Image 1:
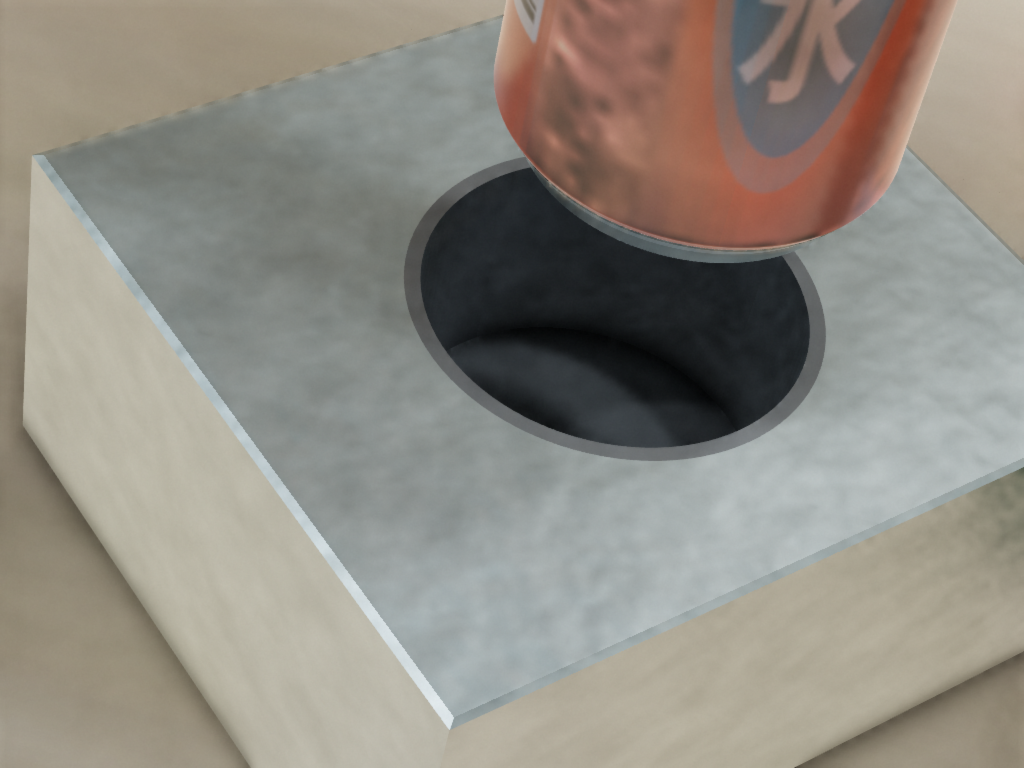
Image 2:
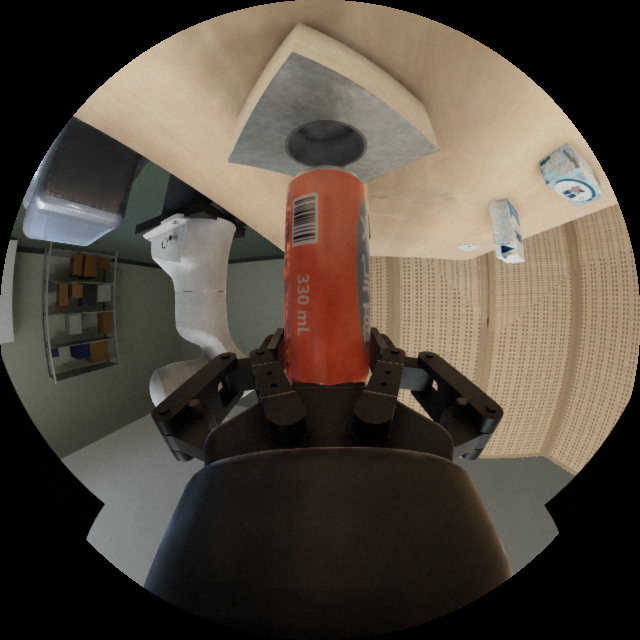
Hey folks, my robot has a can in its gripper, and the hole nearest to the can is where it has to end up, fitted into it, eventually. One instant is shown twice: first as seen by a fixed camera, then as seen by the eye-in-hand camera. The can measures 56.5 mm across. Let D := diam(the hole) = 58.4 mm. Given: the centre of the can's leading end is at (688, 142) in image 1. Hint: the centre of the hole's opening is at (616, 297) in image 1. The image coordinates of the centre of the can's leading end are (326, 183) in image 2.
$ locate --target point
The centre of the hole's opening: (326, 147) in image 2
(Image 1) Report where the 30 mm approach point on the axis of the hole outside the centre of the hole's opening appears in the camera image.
(658, 147)

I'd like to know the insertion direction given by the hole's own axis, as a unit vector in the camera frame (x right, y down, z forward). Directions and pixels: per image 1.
[-0.16, 0.67, 0.72]

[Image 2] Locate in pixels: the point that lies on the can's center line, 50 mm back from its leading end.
(327, 246)

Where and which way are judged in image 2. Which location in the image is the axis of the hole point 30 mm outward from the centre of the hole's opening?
(326, 177)

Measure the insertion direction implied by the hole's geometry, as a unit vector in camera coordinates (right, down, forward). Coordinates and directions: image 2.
[-0.01, -1.00, -0.07]

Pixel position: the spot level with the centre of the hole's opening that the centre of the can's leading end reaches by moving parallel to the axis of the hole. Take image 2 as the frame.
(325, 150)

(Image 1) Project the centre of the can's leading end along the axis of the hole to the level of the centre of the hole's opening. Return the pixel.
(640, 309)

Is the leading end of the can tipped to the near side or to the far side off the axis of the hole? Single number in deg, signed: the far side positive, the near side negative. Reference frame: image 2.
+1

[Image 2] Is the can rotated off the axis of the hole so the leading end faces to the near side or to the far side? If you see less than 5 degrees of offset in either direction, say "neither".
neither

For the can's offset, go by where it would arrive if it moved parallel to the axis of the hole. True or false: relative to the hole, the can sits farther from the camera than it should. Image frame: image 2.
True

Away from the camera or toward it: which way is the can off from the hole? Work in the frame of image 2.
away
